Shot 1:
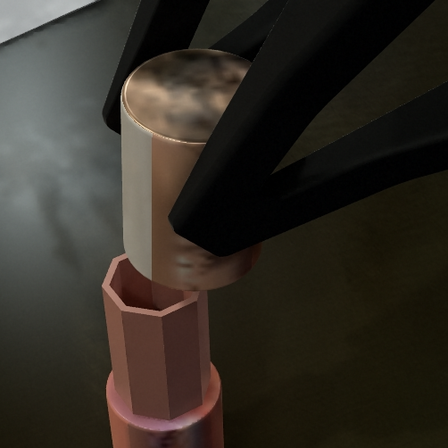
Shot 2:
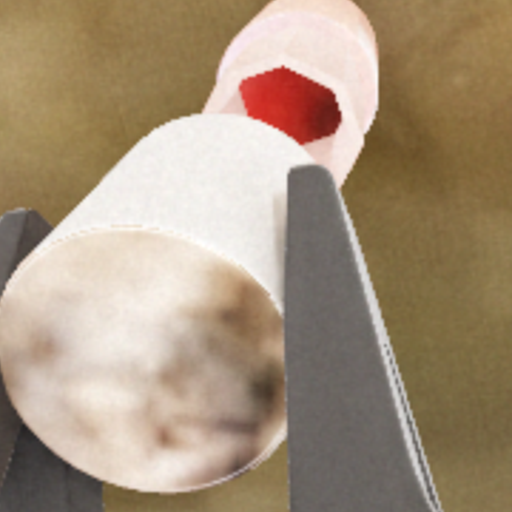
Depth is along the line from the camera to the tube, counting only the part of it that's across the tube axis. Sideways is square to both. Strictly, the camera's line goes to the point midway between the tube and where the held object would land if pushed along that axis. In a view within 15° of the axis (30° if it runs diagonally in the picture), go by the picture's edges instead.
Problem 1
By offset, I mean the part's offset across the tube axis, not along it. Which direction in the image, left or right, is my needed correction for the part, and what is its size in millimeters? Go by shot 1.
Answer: Left, 7.9 mm
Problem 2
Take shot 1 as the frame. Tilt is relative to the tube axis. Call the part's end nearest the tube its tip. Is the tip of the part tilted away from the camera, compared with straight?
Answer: Yes
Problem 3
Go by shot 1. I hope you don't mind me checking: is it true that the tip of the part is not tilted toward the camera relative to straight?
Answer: Yes
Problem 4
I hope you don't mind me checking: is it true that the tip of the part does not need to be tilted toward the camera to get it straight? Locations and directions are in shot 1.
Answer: No
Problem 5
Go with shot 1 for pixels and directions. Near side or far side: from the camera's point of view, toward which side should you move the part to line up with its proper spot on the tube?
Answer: Far side
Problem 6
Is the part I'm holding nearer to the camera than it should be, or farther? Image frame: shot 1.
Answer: It's nearer than it should be.
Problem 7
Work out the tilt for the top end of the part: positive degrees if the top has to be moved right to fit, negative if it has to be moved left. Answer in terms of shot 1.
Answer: -3.7°
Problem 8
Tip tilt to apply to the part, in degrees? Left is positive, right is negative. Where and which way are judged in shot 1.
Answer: -3.7°
